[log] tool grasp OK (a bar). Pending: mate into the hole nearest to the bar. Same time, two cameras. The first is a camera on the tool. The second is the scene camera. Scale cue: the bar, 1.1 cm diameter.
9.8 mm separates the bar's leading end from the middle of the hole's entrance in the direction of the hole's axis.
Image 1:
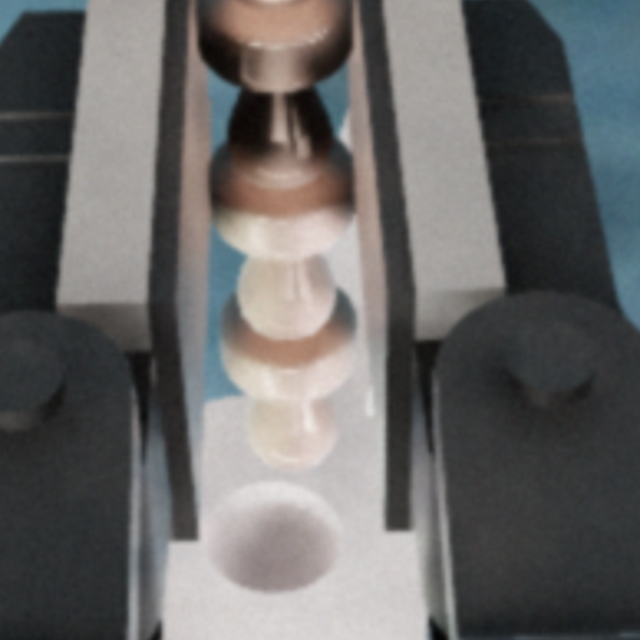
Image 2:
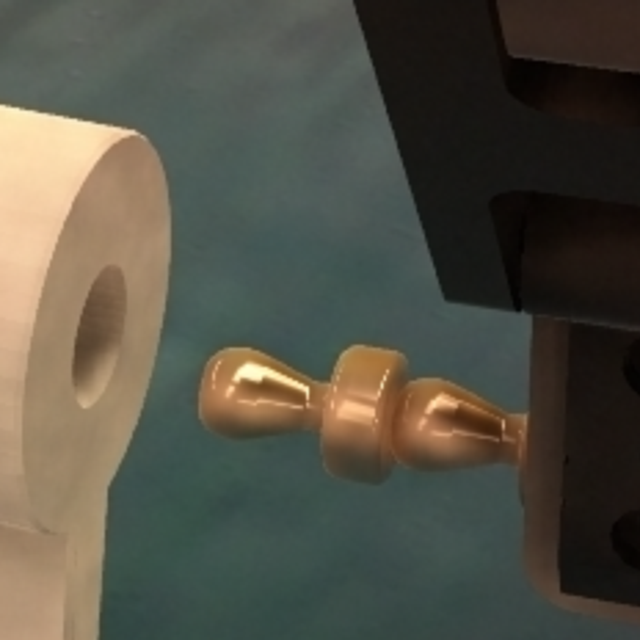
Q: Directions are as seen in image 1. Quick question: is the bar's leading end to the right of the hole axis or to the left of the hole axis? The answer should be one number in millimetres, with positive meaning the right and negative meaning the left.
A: 1
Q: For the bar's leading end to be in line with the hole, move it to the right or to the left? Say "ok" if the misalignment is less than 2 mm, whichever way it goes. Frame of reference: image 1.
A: ok
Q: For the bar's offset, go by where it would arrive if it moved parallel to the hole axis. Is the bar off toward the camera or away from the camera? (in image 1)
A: away from the camera
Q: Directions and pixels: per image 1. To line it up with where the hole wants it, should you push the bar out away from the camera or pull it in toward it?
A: Pull in
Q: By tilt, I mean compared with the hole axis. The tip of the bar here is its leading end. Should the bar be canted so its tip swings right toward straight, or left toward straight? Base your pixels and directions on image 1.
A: Left
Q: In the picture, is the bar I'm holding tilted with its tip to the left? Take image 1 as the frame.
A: No
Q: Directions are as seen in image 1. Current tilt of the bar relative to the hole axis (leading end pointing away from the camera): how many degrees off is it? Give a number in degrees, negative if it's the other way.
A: 0.8
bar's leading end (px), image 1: [293, 445]
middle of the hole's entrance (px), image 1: [273, 536]
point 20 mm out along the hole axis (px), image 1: [278, 382]
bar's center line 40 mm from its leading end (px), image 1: [277, 81]
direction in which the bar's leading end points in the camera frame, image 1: [0.00, 0.70, 0.71]
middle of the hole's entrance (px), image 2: [99, 335]
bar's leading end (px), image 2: [205, 388]
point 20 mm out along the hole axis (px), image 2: [329, 384]
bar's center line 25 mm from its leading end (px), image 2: [505, 438]
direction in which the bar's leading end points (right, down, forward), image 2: [-0.95, -0.17, 0.26]
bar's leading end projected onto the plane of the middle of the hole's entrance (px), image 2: [94, 364]
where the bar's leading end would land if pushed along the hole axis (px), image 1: [290, 518]
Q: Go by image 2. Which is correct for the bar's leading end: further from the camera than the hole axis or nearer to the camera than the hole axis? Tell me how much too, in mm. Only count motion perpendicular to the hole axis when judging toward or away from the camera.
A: 0 mm
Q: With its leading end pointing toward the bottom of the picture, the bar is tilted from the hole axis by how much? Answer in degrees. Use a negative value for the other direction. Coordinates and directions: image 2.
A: 2.6
